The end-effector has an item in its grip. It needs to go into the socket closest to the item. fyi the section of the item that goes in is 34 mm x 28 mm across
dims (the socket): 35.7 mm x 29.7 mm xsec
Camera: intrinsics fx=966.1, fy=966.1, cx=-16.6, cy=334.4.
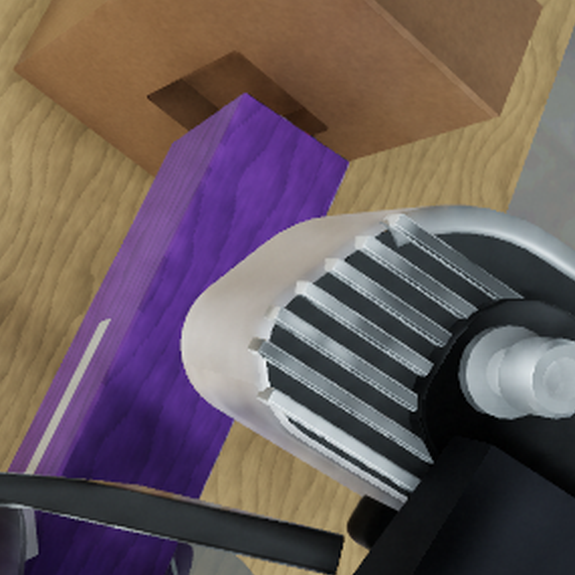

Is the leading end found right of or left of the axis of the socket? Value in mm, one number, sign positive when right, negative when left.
9
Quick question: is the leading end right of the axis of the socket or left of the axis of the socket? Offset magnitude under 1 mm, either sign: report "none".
right
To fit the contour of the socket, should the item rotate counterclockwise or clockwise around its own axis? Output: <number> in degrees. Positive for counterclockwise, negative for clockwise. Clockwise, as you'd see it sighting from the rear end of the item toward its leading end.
-9.2
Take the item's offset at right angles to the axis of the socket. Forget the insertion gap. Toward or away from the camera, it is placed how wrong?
Too much toward the camera
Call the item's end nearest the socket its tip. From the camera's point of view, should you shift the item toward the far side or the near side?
The far side
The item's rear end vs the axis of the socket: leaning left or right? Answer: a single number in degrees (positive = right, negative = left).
-0.5
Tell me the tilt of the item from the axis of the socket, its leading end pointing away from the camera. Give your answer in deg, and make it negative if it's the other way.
-0.8
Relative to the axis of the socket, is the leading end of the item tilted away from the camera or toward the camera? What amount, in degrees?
toward, 0.8 degrees
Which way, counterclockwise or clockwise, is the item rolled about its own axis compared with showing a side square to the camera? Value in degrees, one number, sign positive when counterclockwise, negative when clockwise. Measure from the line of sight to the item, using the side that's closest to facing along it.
-20.0
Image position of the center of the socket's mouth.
(232, 112)
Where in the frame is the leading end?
(256, 150)
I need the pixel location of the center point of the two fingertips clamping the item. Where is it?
(71, 528)
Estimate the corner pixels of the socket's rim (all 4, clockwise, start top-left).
(144, 96), (236, 49), (330, 129), (230, 164)
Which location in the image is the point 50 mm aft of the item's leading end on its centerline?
(165, 341)
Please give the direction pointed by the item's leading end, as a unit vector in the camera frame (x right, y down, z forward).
[0.46, -0.86, 0.24]
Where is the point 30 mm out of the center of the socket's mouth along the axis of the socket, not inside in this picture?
(182, 216)
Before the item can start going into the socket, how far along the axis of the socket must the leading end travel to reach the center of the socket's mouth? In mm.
12 mm
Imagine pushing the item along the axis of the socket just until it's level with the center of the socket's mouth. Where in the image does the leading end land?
(275, 109)
